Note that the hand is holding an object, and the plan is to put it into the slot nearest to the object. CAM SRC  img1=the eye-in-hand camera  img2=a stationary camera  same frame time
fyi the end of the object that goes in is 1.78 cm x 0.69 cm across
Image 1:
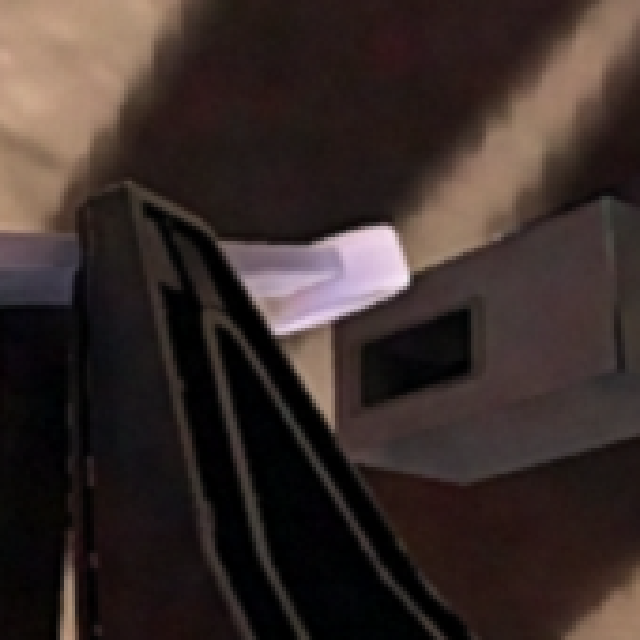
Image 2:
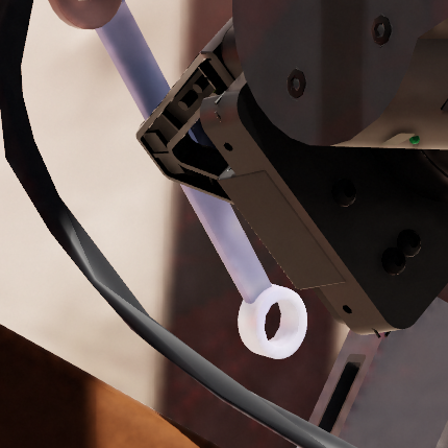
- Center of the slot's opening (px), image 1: (414, 358)
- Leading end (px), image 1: (356, 280)
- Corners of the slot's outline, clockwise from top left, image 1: (359, 345), (469, 305), (473, 372), (361, 409)
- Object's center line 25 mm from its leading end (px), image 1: (274, 282)
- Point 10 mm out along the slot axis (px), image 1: (355, 342)
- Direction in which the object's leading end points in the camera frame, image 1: [0.38, 0.14, 0.91]
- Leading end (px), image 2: (288, 348)
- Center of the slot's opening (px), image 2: (338, 397)
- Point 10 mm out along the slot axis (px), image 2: (304, 378)
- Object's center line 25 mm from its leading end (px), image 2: (245, 270)
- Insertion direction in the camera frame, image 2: [0.81, 0.47, 0.36]
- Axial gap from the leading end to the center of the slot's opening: 15.1 mm
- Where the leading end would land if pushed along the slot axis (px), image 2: (338, 377)
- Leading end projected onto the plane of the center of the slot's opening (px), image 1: (445, 306)

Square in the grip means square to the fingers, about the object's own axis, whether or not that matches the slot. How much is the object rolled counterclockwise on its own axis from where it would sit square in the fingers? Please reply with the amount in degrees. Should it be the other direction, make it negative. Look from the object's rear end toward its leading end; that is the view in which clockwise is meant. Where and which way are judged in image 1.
-1

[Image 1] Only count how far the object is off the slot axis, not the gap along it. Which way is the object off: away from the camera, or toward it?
toward

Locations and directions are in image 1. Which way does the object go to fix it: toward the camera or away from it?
Away from the camera, 2.7 mm.

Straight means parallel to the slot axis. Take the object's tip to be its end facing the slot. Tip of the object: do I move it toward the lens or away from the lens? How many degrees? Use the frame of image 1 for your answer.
Toward the lens, 30°

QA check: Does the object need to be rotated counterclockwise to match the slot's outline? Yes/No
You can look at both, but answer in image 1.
No

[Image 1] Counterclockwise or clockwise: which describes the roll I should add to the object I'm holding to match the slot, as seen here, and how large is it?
Clockwise, 8°.

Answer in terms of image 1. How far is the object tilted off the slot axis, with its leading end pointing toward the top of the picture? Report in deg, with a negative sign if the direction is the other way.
7

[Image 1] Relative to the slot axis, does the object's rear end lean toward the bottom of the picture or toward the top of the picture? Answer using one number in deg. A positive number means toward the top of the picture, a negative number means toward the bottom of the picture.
-7

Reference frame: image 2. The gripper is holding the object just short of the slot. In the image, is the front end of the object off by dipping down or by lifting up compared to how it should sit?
down

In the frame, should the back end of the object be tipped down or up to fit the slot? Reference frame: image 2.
down

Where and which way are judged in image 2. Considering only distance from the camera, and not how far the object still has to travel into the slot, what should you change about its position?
Move it closer to the camera

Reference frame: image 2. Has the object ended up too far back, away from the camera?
Yes
